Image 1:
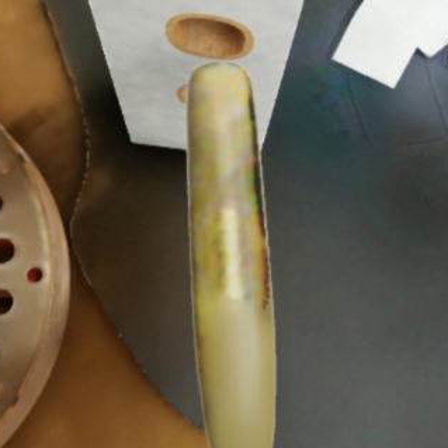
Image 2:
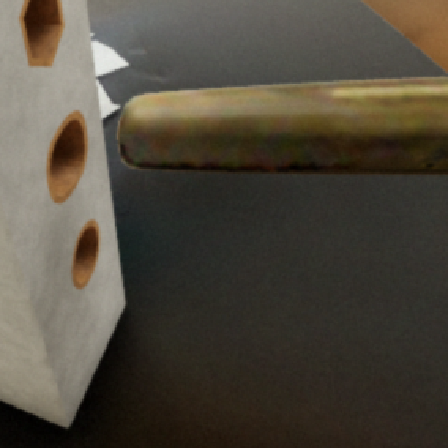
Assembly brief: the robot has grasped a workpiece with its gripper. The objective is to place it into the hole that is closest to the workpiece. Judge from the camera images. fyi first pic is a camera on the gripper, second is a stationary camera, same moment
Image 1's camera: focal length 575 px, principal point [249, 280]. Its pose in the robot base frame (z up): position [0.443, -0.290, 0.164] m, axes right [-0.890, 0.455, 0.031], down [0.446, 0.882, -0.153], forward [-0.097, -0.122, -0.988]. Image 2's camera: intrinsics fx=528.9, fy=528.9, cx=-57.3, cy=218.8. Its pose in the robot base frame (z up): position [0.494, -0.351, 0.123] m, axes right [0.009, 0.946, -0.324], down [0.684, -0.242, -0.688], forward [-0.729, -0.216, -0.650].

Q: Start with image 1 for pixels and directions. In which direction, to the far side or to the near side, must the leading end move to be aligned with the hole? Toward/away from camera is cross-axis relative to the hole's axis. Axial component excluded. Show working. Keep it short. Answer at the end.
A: Image 1: leading end at [218, 71], hole at [209, 38]
Image 2: leading end at [121, 132], hole at [68, 157]
Let g be the gap along the axis, d the offset away from image 1's camera, and s the offset to the right in image 1
s ≈ 2.4 mm
In image 1 it looks 5.3 mm out along the axis: 0.86 g + 0.52 d - 0.01 s = 5.3
In image 2 it looks -5.0 mm across the axis (down is positive): 0.79 d - 0.61 s = -5.0
Solving: g = 8.9 mm, d = -4.5 mm
Final answer: Far side
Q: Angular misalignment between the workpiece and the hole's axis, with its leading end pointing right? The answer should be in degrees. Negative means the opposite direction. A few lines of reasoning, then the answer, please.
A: Leading end at [218, 71]
50 mm back along its center line: [234, 348]
If it were straight, that would be at [185, 347]
The difference has a component of 48.5 px right
At about 5.96 px/mm, that's 48.5 / 5.96 = 8.1 mm
Its rear end leans asin(8.1 / 50) = 9° that way, so its leading end points left
Final answer: -9
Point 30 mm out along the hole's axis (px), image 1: [191, 188]
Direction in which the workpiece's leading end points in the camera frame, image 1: [-0.06, -0.99, 0.14]
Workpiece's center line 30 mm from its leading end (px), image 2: [350, 127]
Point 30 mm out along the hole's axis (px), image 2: [264, 178]
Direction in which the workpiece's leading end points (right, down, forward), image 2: [-0.87, -0.06, 0.48]
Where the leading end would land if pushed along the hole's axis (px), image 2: [70, 128]
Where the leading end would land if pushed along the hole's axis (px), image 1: [223, 26]
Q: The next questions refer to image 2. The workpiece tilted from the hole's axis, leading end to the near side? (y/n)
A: Yes
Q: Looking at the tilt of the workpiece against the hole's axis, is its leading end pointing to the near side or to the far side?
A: Near side
